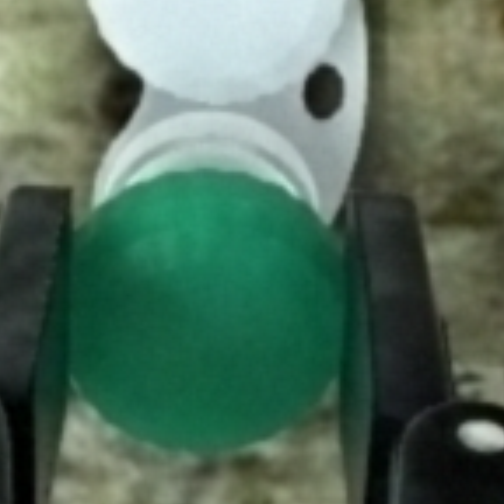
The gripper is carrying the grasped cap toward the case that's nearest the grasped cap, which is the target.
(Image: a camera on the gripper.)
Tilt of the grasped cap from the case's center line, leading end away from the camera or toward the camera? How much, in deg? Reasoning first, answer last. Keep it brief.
If it were straight, the grasped cap would be seen about 29° from end-on
It's seen about 35° from end-on
Its tail end leans 35 - 29 = 6° away from the camera, so its leading end points toward the camera
Final answer: Toward, 6°

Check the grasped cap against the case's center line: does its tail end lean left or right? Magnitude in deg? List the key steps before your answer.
Leading end at [202, 293]
10 mm back along its center line: [206, 350]
If it were straight, that would be at [199, 341]
The difference has a component of 7.7 px right
At about 9.77 px/mm, that's 7.7 / 9.77 = 0.8 mm
Its tail end leans asin(0.8 / 10) = 5° that way, so its leading end points left
Final answer: Right, 5°

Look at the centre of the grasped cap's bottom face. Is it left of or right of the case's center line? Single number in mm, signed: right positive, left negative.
-0.4

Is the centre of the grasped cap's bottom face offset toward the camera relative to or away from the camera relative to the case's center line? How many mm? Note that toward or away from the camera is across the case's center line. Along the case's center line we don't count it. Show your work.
Leading end at [202, 293], case at [208, 235]
Gap along the axis ≈ 21.9 mm
Pushed straight on, it lands at [207, 205]
Its miss has a component of 30.3 px toward the camera
Scale that way ≈ 7.43 px/mm
Offset = 30.3 / 7.43 = 4.1 mm
Final answer: Toward, 4.1 mm

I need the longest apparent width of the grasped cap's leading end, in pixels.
295 px

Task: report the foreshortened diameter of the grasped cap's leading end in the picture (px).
244 px

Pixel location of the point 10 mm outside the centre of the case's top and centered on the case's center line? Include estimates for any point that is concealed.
[206, 274]

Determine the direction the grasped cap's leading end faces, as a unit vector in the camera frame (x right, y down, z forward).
[-0.03, -0.43, 0.90]

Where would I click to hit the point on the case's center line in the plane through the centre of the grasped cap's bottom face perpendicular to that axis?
[203, 326]
